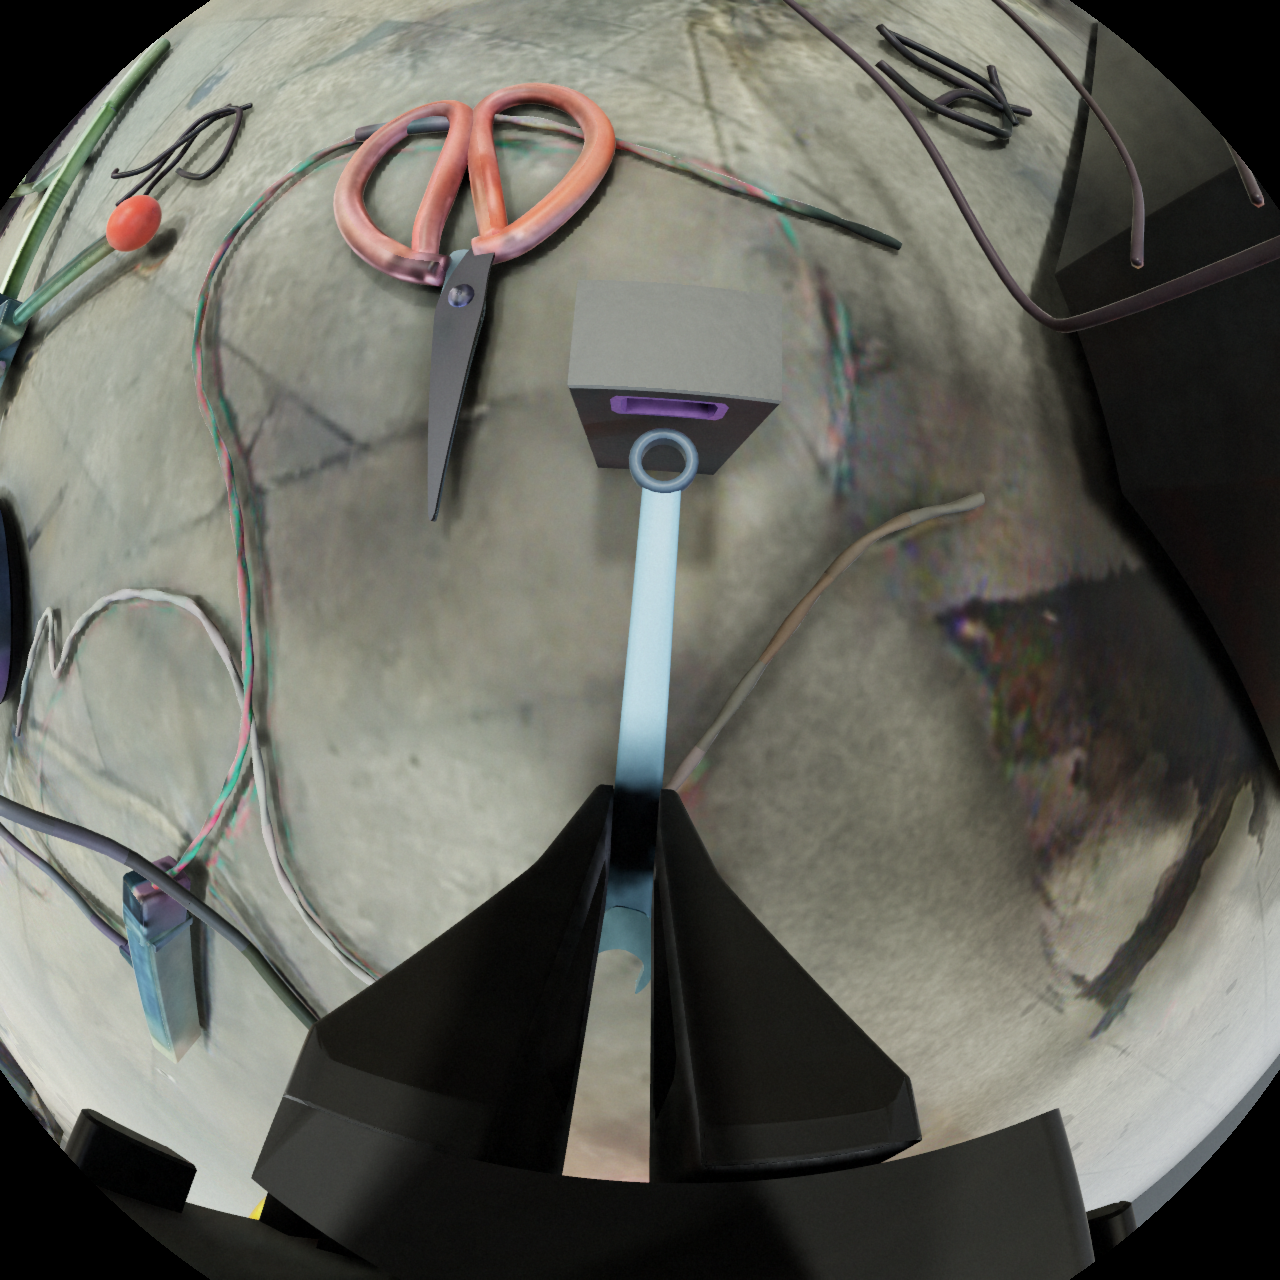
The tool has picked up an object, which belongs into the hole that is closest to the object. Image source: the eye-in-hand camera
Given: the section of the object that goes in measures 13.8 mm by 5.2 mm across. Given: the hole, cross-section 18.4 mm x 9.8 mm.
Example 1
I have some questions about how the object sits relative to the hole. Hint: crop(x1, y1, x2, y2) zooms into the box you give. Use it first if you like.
crop(520, 380, 910, 770)
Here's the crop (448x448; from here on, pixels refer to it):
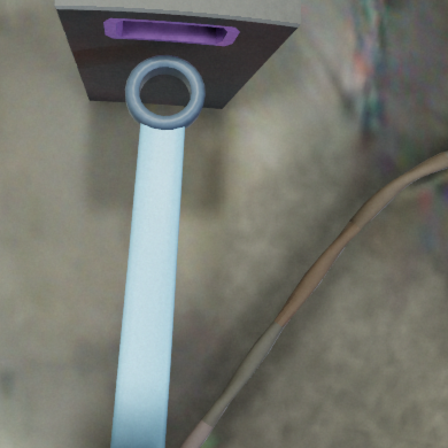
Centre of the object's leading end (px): (167, 58)
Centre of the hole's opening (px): (170, 32)
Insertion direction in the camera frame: [0.06, -0.99, -0.14]
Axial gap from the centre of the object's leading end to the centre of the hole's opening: 3.2 mm
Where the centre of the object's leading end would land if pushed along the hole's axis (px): (168, 41)

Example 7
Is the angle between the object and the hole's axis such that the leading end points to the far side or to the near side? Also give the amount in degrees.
6 deg to the far side

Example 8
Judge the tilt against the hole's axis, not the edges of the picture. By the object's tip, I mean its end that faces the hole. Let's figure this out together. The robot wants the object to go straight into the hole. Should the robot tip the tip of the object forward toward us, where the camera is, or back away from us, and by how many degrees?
Forward toward us, 6 degrees.

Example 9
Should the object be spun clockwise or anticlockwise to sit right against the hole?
clockwise

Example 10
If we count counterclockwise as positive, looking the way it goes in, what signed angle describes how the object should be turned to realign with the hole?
-3°

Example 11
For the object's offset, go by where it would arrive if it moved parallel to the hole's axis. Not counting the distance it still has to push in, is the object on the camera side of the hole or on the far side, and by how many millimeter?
On the far side, 5.5 mm.

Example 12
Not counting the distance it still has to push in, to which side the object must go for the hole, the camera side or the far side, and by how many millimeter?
To the camera side, 5.5 mm.

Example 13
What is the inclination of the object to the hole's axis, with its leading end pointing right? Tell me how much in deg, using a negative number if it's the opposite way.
1

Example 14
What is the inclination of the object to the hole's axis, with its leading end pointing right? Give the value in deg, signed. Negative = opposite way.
1

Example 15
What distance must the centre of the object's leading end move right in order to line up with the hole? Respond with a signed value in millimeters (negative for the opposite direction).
0.3
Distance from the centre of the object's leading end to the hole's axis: 5.5 mm
